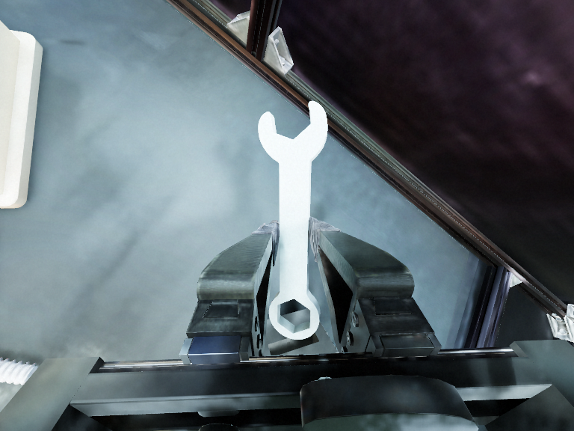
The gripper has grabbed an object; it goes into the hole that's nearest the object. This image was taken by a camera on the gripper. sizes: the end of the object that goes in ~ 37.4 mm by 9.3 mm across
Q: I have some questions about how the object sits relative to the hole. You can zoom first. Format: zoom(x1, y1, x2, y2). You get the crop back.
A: zoom(160, 160, 400, 400)
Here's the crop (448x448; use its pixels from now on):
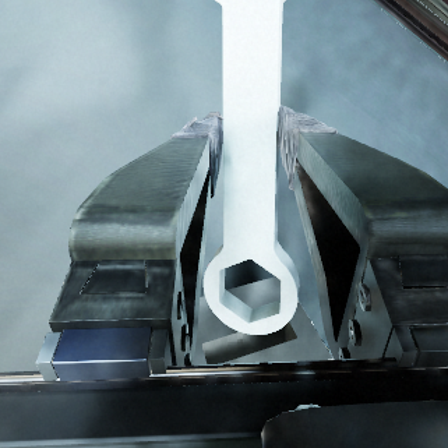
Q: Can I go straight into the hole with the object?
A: Not yet. Swing the object's rear end 11° closer to the camera, pivoting on its leading end. Turn it 33° counterclockwise, as seen from its rear end. Then slide it straight in.
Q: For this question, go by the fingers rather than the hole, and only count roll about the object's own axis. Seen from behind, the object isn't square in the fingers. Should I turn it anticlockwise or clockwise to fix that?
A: anticlockwise
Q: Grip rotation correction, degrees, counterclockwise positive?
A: +15°
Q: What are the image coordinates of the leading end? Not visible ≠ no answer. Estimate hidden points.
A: (250, 326)
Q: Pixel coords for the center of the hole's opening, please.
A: (250, 340)
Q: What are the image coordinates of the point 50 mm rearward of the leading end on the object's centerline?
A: (251, 210)
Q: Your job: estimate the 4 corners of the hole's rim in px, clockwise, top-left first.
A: (201, 343), (286, 317), (298, 338), (208, 368)
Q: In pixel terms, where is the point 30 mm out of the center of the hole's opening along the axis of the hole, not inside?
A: (251, 285)
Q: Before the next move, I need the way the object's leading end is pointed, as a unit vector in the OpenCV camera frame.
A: [0.00, 0.99, 0.17]
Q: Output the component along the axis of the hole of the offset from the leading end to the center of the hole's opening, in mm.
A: 8.4 mm
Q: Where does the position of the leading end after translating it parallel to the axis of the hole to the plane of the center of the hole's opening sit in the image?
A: (250, 341)
